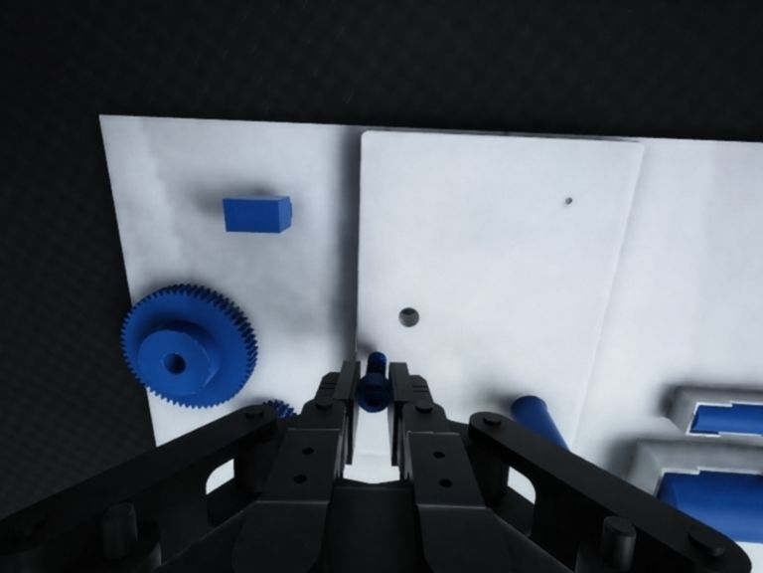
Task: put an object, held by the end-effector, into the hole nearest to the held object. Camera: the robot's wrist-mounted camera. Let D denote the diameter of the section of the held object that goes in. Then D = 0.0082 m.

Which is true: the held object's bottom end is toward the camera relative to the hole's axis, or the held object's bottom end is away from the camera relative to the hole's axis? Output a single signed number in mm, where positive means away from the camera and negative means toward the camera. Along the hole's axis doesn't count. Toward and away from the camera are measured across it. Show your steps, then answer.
Leading end at [377, 359], hole at [408, 317]
Gap along the axis ≈ 5.3 mm
Pushed straight in, it lands at [377, 353]
Its miss has a component of 38.0 px away from the camera
Scale that way ≈ 2.05 px/mm
Offset = 38.0 / 2.05 = 18.5 mm
Answer: 18.5

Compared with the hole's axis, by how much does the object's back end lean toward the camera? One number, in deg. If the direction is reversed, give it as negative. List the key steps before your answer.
Leading end at [377, 359]
20 mm back along its center line: [374, 386]
If it were straight, that would be at [373, 384]
The difference has a component of 1.2 px away from the camera
At about 2.22 px/mm, that's 1.2 / 2.22 = 0.5 mm
Its back end leans asin(0.5 / 20) = 1° that way, so its leading end points toward the camera
Answer: -1
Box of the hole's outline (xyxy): [398, 307, 419, 327]
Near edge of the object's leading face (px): [377, 351]
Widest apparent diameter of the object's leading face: 19 px
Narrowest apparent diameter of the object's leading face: 16 px
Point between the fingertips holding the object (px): [373, 392]
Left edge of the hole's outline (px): [398, 316]
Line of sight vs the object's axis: 31°
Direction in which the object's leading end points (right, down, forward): [0.04, -0.34, 0.94]
